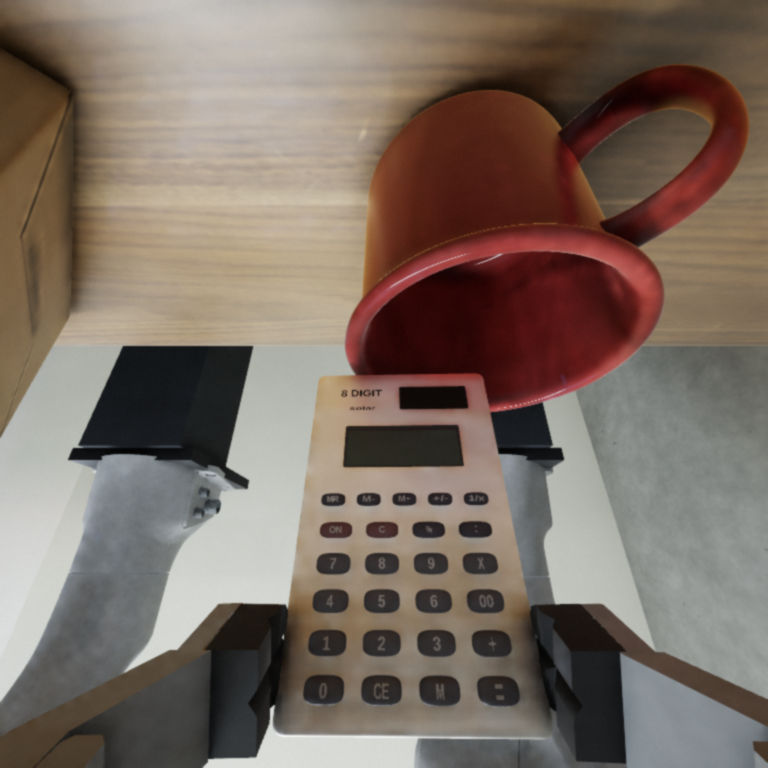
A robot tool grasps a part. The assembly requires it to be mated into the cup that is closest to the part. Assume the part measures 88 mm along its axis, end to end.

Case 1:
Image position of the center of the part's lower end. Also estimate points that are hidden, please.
(401, 377)
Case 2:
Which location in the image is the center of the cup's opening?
(488, 359)
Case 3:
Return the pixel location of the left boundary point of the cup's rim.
(362, 371)
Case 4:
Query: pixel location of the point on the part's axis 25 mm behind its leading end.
(402, 444)
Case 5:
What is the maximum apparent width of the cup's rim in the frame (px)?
292
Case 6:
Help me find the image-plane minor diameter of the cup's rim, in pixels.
150
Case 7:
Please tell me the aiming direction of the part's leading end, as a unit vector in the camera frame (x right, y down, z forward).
[0.02, -0.82, 0.57]
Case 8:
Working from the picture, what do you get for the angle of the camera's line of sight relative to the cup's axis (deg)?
59
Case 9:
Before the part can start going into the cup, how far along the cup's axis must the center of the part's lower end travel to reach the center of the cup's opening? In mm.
1 mm
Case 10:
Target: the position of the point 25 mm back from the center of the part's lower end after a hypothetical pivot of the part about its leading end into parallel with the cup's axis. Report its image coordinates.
(403, 447)
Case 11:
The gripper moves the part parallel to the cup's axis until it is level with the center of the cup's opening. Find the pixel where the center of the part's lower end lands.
(401, 376)
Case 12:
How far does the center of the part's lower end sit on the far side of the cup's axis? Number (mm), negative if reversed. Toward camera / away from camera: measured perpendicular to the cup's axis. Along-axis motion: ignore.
6
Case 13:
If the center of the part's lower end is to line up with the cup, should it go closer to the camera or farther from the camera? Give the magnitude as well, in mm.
6 mm closer
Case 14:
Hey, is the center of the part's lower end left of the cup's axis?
yes
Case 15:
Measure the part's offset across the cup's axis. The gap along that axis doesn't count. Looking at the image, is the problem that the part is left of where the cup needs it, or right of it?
It's left of it.
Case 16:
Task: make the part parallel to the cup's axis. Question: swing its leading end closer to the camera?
yes
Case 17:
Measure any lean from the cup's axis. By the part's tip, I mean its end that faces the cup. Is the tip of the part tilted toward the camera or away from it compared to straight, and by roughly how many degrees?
Away from the camera, 6°
